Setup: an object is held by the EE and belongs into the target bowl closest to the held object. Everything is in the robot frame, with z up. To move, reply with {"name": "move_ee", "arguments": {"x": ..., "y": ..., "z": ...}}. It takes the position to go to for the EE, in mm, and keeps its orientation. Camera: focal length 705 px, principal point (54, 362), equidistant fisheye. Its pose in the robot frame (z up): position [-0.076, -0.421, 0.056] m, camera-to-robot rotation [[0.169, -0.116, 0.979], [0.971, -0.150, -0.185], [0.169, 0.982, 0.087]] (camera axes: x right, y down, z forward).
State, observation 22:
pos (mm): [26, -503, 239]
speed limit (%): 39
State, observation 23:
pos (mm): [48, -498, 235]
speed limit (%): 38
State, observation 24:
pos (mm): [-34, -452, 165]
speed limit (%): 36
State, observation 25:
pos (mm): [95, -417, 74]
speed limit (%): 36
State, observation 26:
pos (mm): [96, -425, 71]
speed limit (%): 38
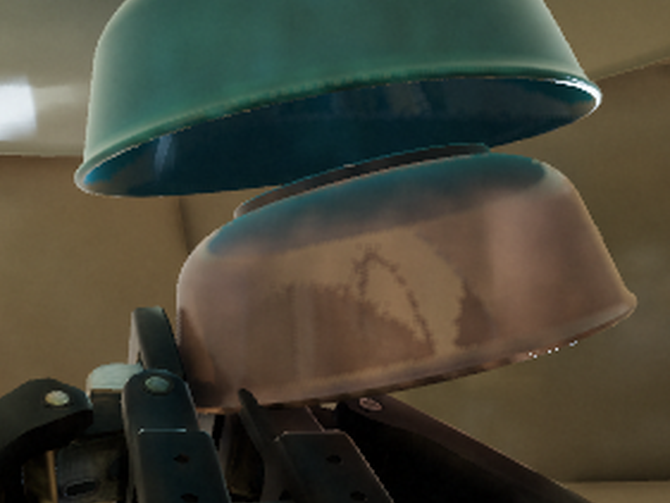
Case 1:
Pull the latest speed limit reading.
38%
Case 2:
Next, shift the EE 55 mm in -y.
{"name": "move_ee", "arguments": {"x": 96, "y": -480, "z": 71}}
